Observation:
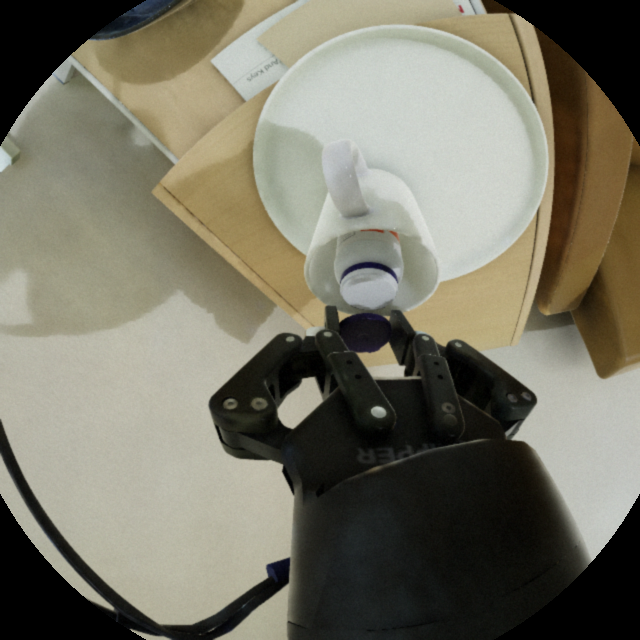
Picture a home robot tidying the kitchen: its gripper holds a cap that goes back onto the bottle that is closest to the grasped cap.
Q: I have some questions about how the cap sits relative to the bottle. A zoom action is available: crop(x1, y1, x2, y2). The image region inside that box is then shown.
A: crop(340, 260, 440, 360)
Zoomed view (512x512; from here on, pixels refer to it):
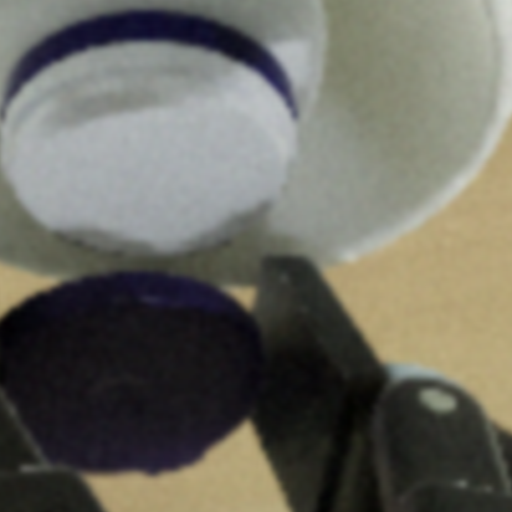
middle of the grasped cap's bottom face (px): (120, 370)
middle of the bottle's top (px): (148, 180)
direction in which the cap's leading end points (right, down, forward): [0.02, -0.76, 0.65]
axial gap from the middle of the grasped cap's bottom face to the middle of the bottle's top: 17.6 mm
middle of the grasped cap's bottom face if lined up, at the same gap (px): (148, 299)
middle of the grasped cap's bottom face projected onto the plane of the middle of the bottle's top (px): (122, 257)

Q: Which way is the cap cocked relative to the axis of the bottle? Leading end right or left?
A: left

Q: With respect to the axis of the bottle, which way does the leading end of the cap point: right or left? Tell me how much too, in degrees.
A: 7 degrees left

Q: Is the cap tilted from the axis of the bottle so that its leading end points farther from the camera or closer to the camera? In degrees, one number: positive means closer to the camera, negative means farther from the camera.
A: -9

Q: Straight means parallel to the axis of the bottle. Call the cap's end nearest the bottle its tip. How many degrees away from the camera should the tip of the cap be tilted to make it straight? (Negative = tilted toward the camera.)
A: -9°

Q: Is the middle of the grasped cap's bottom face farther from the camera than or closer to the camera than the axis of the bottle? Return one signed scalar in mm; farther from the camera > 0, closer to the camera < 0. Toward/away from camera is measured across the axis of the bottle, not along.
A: 17.9

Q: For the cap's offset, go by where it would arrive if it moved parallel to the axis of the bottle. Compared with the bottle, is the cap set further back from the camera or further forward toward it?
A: Further back
